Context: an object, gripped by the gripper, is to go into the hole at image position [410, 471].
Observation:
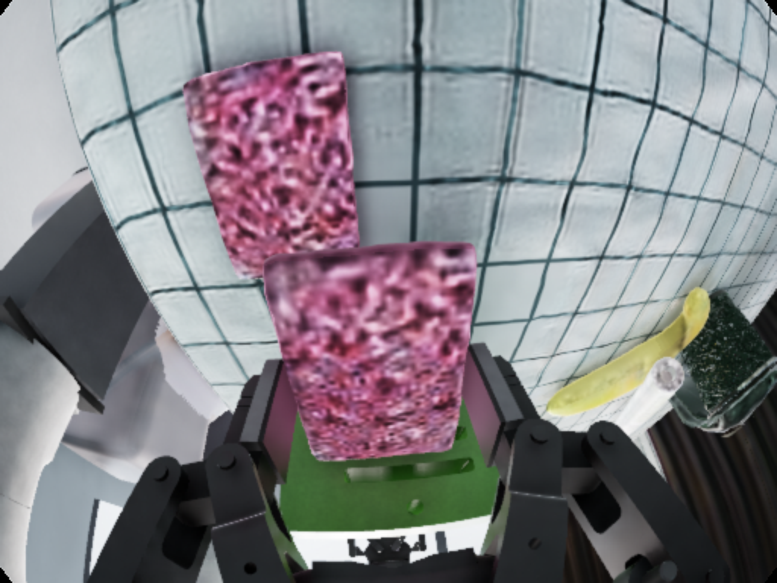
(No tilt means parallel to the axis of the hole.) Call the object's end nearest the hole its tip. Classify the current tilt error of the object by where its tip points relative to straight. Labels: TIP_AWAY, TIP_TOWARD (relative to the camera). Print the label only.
TIP_TOWARD
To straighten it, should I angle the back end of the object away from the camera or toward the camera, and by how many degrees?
Toward the camera, 14 degrees
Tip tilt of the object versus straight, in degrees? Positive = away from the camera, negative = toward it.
-14°
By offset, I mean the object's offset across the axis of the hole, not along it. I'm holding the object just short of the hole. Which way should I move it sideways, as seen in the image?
Right.
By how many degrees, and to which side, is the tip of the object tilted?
7° to the right
